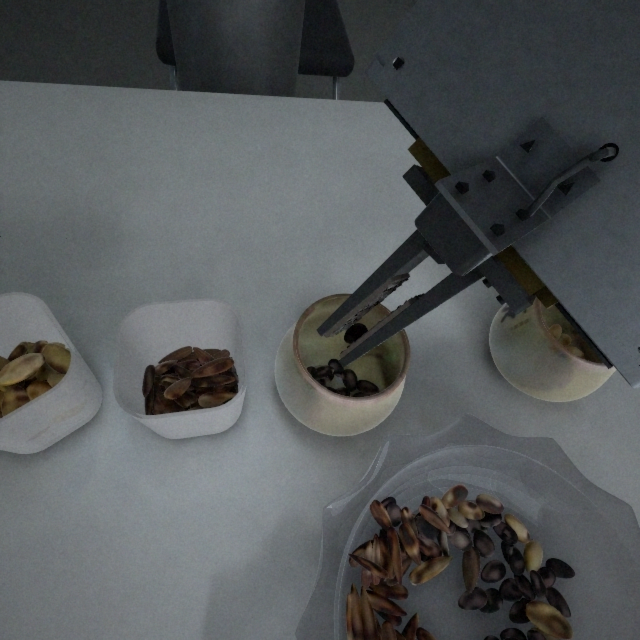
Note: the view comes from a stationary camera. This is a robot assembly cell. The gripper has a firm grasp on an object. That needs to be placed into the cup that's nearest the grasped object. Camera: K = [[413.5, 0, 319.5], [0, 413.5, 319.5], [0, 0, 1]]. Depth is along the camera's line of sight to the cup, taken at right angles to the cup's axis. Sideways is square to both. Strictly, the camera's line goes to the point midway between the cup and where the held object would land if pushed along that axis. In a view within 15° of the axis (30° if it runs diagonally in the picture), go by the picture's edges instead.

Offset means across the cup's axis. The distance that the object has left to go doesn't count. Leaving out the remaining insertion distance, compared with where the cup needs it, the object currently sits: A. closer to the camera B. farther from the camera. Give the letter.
B

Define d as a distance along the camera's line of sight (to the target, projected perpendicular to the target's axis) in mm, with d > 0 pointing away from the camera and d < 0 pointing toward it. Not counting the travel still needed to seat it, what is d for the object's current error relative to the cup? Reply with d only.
2.1

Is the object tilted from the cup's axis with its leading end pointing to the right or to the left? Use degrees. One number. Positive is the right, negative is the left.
-3.1

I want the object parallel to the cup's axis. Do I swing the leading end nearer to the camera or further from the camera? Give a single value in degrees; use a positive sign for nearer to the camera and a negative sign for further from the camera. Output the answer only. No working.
5.1

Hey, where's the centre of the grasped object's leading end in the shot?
(354, 334)

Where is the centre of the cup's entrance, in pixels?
(353, 343)

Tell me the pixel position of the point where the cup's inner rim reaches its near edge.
(329, 390)

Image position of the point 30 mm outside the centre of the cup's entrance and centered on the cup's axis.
(366, 317)

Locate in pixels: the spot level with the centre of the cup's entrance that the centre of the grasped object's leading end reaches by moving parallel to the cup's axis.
(352, 339)
